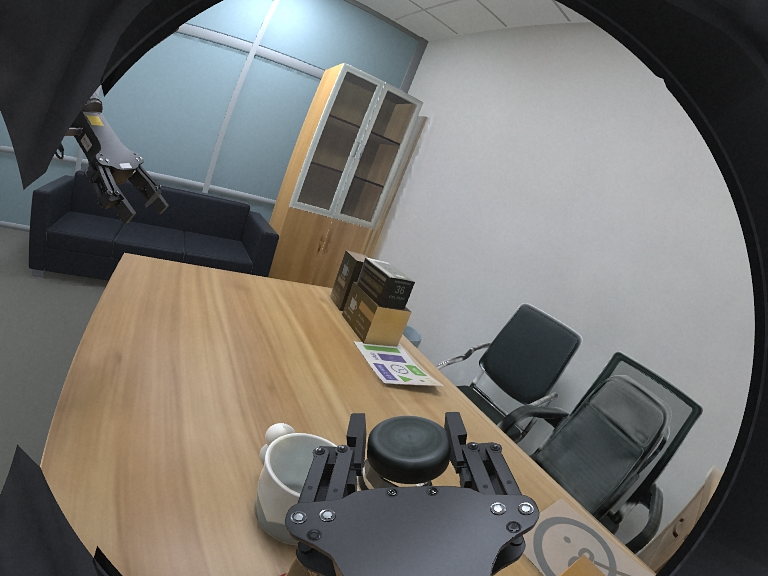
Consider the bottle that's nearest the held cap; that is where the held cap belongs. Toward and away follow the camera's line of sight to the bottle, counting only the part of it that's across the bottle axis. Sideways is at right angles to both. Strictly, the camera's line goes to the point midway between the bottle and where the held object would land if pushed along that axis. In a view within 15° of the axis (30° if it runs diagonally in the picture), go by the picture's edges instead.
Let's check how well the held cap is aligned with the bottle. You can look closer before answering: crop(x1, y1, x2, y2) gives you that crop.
crop(360, 410, 490, 540)
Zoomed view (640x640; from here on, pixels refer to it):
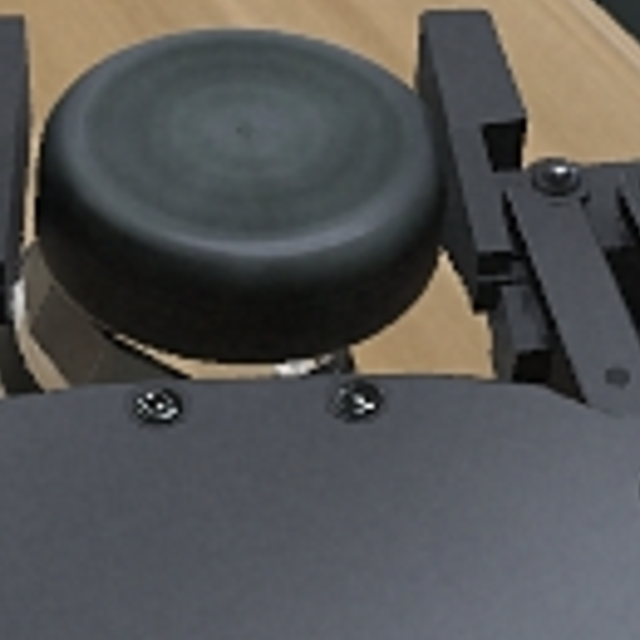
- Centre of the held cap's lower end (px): (238, 225)
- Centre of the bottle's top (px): (208, 270)
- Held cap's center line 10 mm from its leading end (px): (245, 152)
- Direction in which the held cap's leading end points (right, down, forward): [-0.03, 0.97, 0.25]
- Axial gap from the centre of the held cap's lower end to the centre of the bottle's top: 8.7 mm
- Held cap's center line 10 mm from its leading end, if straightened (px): (277, 157)
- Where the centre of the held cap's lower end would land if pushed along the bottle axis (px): (207, 281)
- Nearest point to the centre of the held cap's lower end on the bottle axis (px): (240, 214)

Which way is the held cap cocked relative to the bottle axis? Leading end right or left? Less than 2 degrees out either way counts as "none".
Right

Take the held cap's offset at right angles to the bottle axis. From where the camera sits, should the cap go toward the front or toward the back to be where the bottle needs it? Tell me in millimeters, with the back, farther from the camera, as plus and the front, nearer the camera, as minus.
+1.8 mm

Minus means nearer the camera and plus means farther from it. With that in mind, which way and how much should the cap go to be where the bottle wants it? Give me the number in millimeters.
+1.8 mm
